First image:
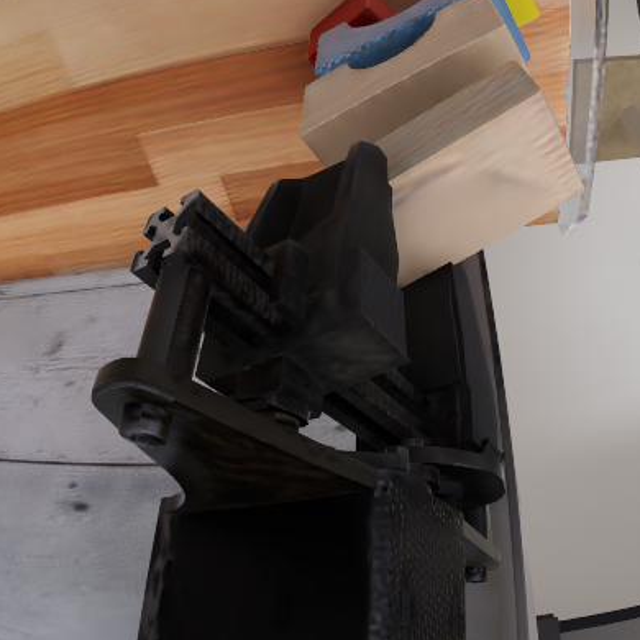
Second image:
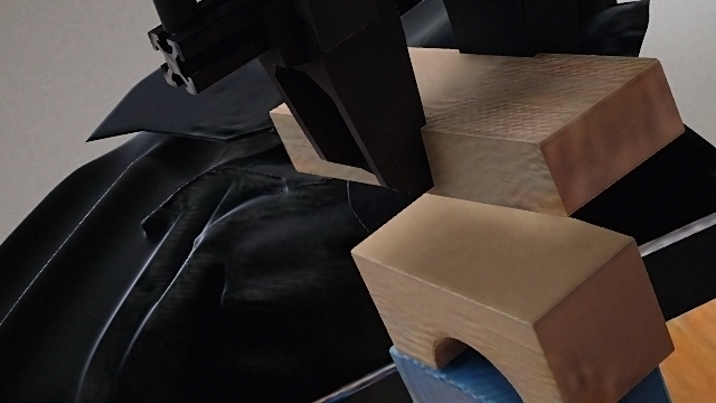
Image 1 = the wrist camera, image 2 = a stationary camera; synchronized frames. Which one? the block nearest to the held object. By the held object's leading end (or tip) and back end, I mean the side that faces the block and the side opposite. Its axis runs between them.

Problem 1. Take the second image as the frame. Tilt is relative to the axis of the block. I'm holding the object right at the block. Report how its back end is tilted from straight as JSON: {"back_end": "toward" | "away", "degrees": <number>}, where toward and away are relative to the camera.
{"back_end": "away", "degrees": 8.2}
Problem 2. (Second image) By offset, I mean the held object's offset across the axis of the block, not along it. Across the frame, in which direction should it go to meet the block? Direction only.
left
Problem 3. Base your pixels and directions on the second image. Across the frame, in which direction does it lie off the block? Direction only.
right
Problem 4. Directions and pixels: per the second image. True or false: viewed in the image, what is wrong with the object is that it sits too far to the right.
True
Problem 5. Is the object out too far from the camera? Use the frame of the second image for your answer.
No
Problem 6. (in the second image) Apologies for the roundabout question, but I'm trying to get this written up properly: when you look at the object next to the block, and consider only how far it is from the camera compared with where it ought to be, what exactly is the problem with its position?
It's too close to the camera
